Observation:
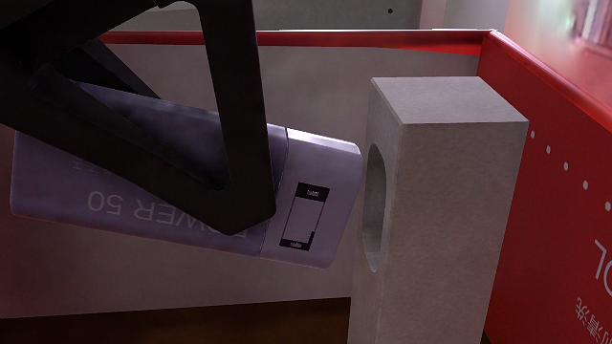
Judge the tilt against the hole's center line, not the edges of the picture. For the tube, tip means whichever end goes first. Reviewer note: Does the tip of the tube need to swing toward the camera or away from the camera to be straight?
The tip needs to swing 6° toward the camera.
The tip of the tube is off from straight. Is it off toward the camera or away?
away
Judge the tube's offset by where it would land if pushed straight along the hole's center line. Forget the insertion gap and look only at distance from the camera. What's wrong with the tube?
Too close to the camera.
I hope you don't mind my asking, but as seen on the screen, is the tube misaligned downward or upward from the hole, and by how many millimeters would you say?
Upward, 0.8 mm
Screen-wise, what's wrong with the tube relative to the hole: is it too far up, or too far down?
It's too far up on the screen.
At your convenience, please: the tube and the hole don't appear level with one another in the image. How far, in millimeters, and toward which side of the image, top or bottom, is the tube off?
Toward the top, 0.8 mm
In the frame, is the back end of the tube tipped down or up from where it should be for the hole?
up
